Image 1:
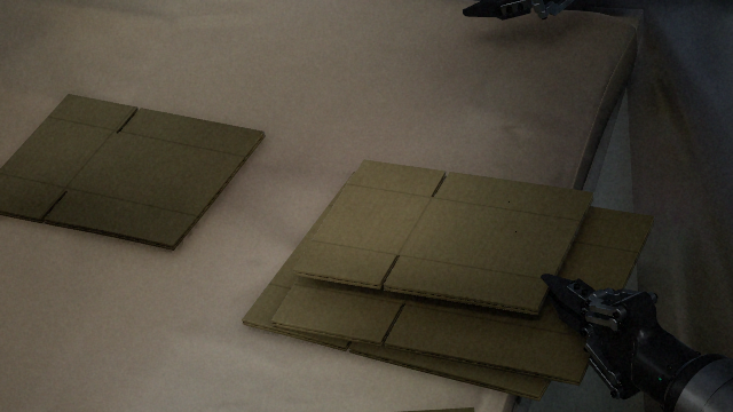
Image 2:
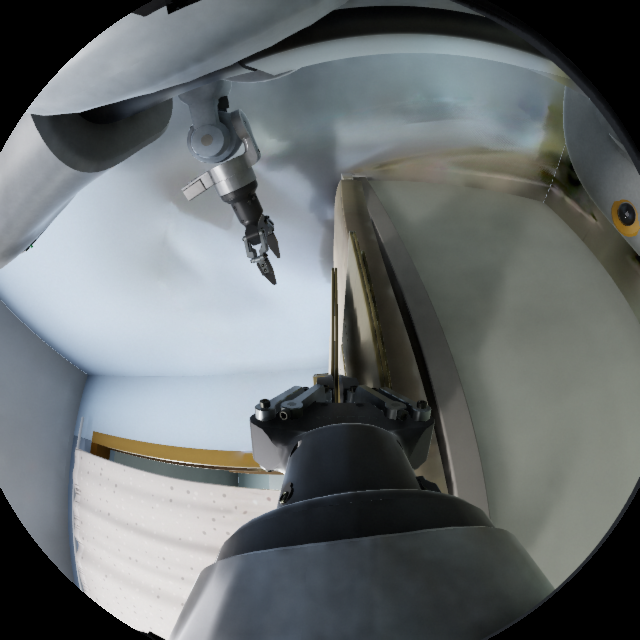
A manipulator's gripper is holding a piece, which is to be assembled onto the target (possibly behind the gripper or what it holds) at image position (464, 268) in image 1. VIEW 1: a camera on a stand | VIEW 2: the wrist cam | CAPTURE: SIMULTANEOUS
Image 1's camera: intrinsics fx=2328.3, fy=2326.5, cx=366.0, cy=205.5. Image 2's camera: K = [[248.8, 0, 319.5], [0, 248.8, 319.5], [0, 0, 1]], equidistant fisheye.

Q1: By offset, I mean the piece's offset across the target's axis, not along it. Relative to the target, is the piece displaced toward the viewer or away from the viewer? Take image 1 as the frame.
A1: Away from the viewer
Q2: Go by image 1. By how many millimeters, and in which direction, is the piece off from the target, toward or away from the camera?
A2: 14.0 mm away from the camera
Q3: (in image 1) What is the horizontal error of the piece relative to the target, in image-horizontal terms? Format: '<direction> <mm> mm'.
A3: left 12.1 mm
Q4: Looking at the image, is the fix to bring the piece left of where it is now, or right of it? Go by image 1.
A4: The fix is to bring it right.
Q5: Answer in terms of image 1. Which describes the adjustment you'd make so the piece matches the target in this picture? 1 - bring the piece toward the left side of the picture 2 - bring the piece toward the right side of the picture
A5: 2
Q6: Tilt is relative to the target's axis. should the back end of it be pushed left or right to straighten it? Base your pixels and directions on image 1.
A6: left
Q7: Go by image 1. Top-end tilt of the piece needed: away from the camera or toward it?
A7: The top end needs tilting 5° toward the camera.
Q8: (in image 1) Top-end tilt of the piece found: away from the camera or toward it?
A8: The top end is tilted 5° away from the camera.
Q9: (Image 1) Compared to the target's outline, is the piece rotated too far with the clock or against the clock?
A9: against
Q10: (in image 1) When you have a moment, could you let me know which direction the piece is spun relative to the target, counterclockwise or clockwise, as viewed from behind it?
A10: Counterclockwise
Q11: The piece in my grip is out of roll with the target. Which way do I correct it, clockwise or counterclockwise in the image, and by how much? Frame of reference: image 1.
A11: Clockwise, by 3°.
